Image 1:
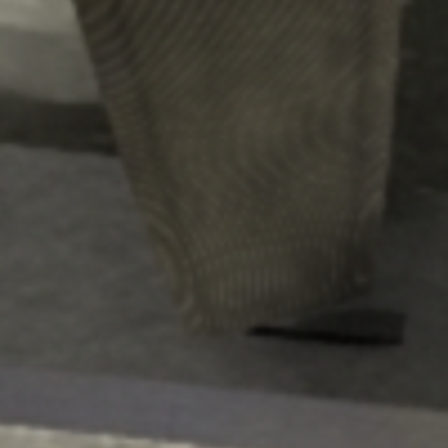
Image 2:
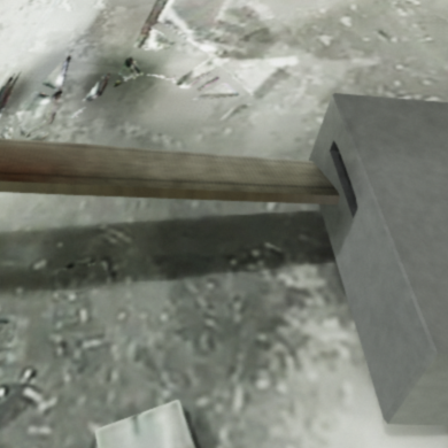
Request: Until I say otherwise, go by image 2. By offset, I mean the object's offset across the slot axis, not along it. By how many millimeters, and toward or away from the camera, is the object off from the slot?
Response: 2 mm toward the camera.

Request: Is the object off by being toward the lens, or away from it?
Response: Toward the lens, 2 mm.

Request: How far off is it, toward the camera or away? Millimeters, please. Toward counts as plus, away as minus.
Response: +2 mm

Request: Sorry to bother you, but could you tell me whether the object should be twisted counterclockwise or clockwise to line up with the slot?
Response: Clockwise

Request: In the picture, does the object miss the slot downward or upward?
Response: It misses downward in the picture.
